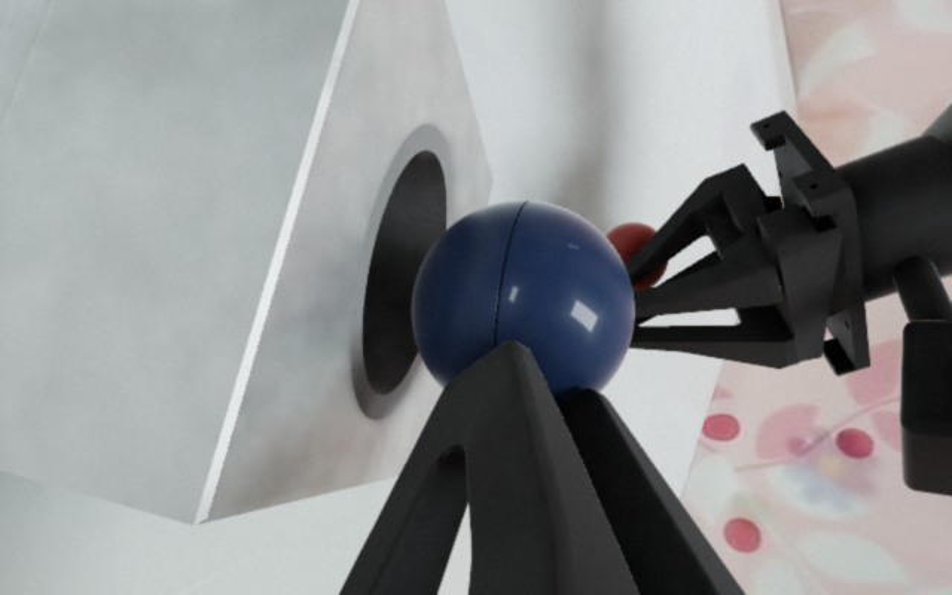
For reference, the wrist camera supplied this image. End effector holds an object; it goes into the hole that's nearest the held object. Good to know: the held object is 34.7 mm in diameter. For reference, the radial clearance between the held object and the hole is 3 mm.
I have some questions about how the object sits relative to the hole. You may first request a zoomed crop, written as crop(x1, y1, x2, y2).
crop(210, 60, 730, 580)
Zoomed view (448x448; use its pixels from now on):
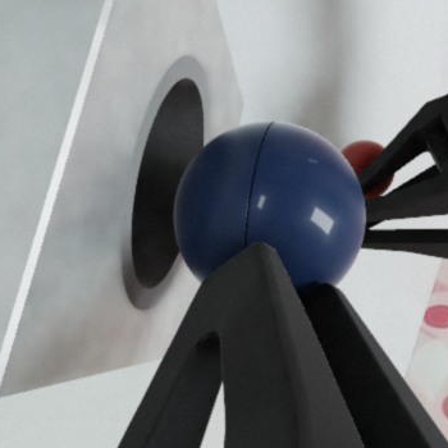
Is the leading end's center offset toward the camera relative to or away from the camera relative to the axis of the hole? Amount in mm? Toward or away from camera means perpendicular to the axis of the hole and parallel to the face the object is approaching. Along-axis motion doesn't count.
0.1 mm toward
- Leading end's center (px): (179, 206)
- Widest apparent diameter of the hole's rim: 214 px
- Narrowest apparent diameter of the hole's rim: 61 px
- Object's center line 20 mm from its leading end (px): (282, 218)
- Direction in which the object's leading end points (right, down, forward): [-0.96, -0.10, 0.26]
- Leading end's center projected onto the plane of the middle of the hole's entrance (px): (169, 204)
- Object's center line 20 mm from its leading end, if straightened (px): (282, 227)
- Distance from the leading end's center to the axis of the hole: 3.9 mm
